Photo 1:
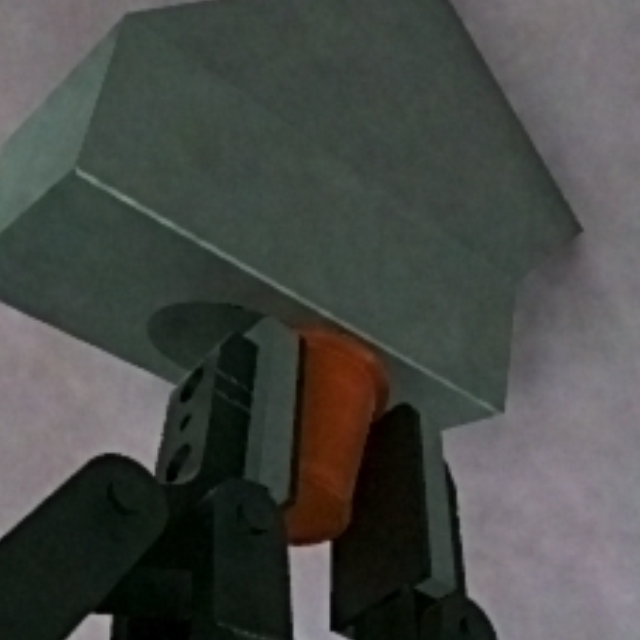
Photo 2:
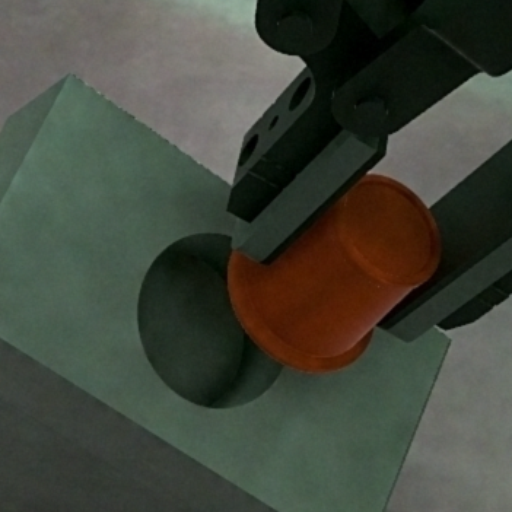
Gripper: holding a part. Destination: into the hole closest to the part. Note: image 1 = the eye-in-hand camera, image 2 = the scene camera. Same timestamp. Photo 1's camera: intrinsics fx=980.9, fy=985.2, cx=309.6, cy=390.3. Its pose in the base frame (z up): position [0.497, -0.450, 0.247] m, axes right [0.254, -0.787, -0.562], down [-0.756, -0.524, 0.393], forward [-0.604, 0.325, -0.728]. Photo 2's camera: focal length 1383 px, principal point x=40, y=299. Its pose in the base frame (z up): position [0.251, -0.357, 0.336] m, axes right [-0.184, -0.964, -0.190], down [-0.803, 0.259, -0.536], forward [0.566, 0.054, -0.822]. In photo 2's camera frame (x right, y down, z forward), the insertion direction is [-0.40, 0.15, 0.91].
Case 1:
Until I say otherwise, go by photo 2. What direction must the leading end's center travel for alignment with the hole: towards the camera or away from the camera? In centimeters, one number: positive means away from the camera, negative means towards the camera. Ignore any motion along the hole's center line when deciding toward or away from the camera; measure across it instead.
-1.5
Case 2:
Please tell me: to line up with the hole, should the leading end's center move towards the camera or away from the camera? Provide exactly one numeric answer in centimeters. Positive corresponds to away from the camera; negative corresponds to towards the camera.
-1.5
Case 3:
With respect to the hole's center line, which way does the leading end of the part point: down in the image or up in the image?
down
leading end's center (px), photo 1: x=305, y=382
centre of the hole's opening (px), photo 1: x=231, y=347
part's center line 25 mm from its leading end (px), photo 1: x=288, y=494
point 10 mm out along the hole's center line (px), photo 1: x=220, y=394
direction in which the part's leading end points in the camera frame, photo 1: [0.11, -0.76, 0.64]
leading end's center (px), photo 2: x=298, y=297
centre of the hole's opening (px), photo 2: x=216, y=320
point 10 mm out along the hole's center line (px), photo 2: x=245, y=312
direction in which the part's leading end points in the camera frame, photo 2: [-0.38, 0.41, 0.83]
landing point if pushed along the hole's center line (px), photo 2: x=282, y=301
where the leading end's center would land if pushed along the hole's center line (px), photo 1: x=310, y=356
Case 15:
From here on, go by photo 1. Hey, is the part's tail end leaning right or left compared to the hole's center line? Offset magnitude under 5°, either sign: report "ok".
ok
